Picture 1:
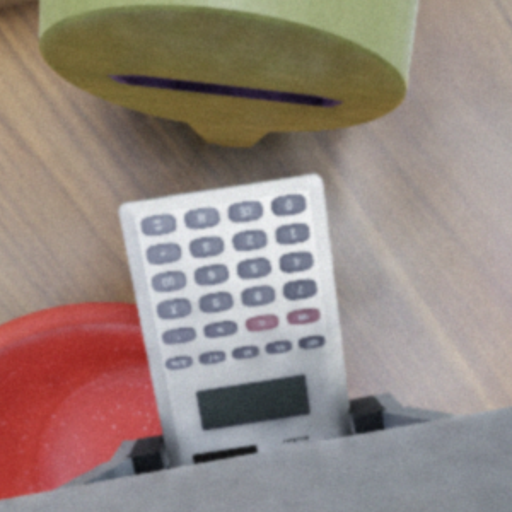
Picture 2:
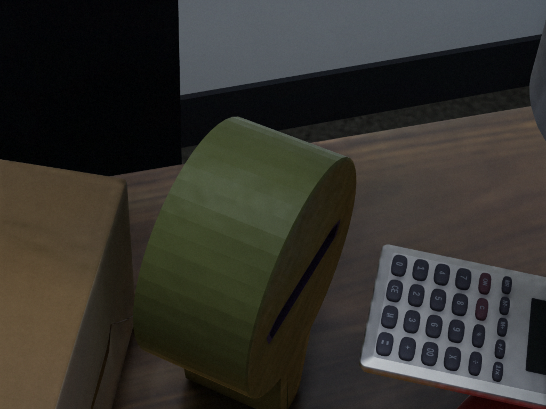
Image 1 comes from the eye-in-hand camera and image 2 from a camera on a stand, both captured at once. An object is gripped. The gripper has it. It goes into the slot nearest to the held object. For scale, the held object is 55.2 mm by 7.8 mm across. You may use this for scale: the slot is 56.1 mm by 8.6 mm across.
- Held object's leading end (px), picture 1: (219, 187)
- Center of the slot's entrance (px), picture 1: (227, 90)
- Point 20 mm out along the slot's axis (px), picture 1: (220, 169)
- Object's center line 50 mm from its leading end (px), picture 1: (248, 365)
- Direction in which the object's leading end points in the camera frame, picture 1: [-0.15, -0.97, -0.19]
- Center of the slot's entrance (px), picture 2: (305, 278)
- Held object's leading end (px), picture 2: (370, 305)
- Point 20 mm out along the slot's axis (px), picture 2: (357, 300)
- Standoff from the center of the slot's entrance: 0.0248 m
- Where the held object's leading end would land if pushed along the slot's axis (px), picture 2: (305, 278)
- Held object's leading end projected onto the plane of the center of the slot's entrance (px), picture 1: (227, 90)
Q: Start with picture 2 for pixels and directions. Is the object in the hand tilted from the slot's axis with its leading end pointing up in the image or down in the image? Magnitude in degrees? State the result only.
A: Down, 10°
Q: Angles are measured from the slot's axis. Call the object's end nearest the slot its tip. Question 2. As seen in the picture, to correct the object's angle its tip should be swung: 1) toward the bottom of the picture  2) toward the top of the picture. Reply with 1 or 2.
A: 2
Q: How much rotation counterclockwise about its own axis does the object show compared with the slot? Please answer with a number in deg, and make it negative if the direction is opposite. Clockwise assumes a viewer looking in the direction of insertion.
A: 0
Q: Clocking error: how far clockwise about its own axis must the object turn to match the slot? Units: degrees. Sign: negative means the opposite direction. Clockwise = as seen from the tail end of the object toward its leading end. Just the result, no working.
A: 0
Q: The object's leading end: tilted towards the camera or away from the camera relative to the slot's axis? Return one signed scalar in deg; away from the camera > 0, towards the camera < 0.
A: -10
